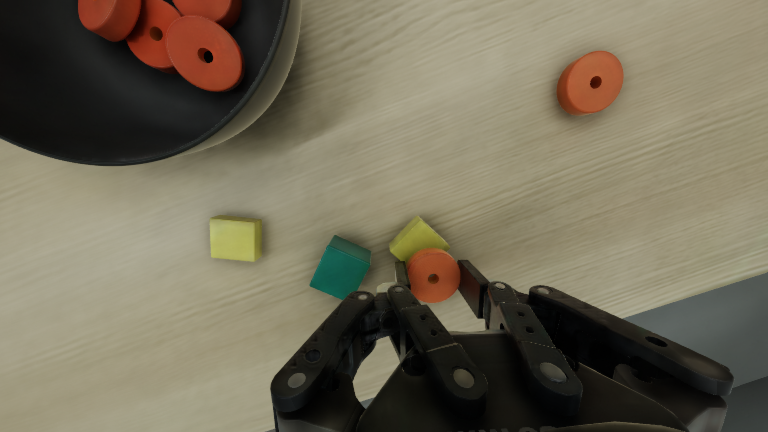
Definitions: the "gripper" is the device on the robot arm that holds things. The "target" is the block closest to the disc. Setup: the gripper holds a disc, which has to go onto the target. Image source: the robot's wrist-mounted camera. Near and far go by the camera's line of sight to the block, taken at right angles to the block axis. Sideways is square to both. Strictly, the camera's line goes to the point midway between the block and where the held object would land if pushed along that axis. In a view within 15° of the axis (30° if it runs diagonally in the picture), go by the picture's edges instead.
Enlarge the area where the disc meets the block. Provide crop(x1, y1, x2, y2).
crop(350, 170, 500, 320)
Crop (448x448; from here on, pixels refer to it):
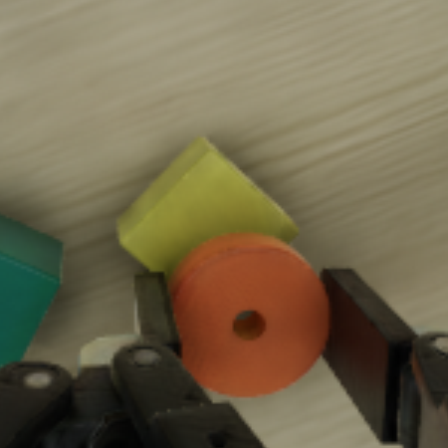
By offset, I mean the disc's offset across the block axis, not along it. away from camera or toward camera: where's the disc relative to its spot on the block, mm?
away from camera, 16.8 mm
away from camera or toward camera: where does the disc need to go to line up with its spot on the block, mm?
toward camera, 16.8 mm
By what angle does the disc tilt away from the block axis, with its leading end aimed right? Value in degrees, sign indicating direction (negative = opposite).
-1
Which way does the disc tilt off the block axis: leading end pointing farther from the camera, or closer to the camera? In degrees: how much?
farther, 1°
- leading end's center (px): (240,304)
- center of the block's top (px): (210,238)
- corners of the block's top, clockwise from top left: (210,148), (303,232), (210,324), (117,244)
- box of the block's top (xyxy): [117, 148, 303, 324]
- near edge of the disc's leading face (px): (208,238)
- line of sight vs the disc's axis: 27°
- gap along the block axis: 3.6 mm
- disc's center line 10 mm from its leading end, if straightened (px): (249,325)
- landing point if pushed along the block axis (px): (237,298)
